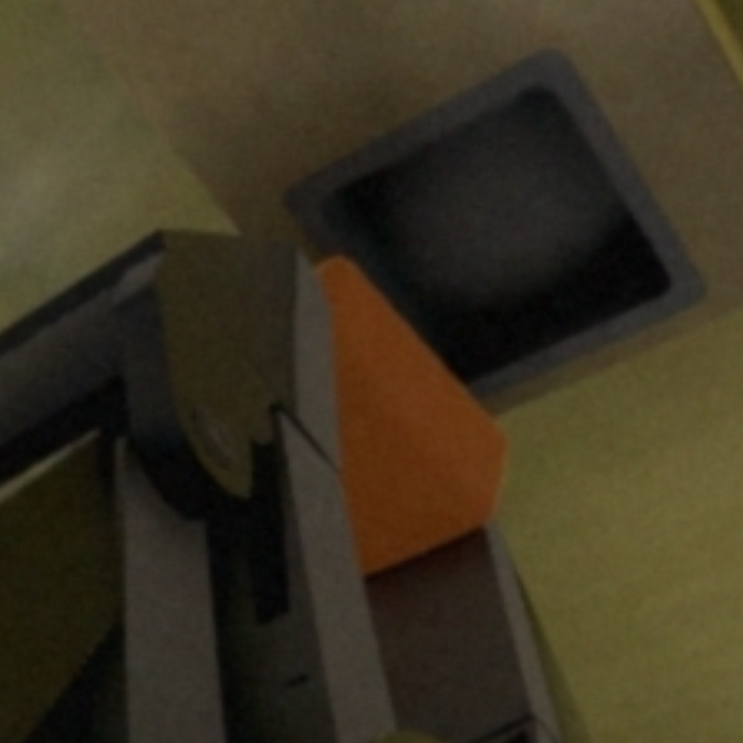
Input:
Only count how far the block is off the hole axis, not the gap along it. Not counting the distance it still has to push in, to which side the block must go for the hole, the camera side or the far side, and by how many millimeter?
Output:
To the camera side, 12.1 mm.
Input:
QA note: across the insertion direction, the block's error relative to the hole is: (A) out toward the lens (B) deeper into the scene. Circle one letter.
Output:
B
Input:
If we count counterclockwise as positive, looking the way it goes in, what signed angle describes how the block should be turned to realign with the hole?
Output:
-6.8°
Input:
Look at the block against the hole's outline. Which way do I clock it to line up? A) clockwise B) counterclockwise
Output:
A
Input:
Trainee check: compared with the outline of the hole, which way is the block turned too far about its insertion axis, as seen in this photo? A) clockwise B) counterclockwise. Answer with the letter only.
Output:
B
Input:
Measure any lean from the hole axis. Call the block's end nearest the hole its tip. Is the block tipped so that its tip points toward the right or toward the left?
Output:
Its tip points toward the right.
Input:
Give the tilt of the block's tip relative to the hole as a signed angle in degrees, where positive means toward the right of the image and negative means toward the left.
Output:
+5.6°
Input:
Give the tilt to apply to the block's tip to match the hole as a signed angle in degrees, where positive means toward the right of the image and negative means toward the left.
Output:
-5.6°
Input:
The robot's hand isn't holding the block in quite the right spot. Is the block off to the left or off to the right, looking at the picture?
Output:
It's off to the left.
